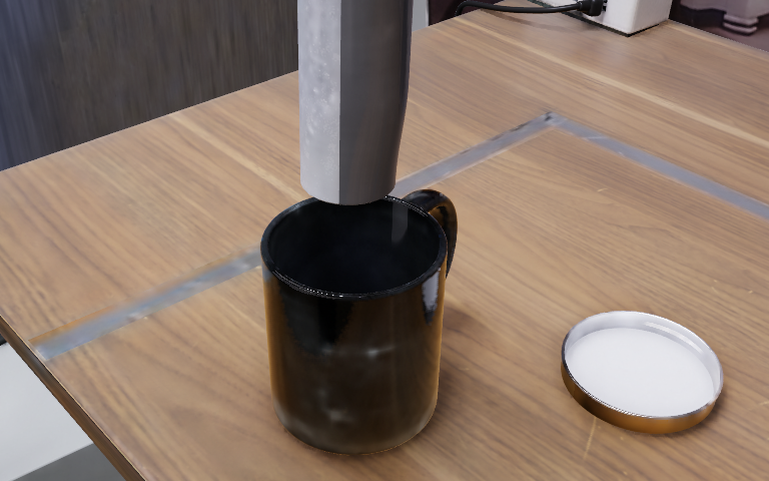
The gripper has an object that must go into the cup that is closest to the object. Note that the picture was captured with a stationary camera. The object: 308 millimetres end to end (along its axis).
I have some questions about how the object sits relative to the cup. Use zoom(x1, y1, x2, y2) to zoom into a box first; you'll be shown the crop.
zoom(190, 20, 560, 390)
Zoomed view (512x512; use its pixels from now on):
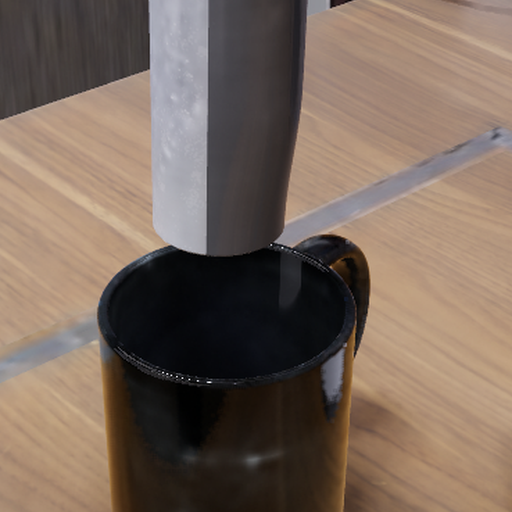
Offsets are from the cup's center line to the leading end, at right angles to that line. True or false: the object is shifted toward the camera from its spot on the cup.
False
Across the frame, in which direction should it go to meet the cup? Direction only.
right
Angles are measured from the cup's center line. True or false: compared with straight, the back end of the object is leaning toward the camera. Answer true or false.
false
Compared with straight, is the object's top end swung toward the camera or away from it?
The top end is swung away from the camera.
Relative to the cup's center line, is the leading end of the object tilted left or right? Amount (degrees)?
left, 1°
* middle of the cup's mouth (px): [227, 303]
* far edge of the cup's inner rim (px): [226, 240]
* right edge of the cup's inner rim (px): [347, 303]
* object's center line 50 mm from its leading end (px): [221, 91]
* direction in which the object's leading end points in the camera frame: [-0.04, 0.84, 0.55]
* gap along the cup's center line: 27.3 mm
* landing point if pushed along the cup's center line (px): [219, 289]
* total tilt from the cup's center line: 2°
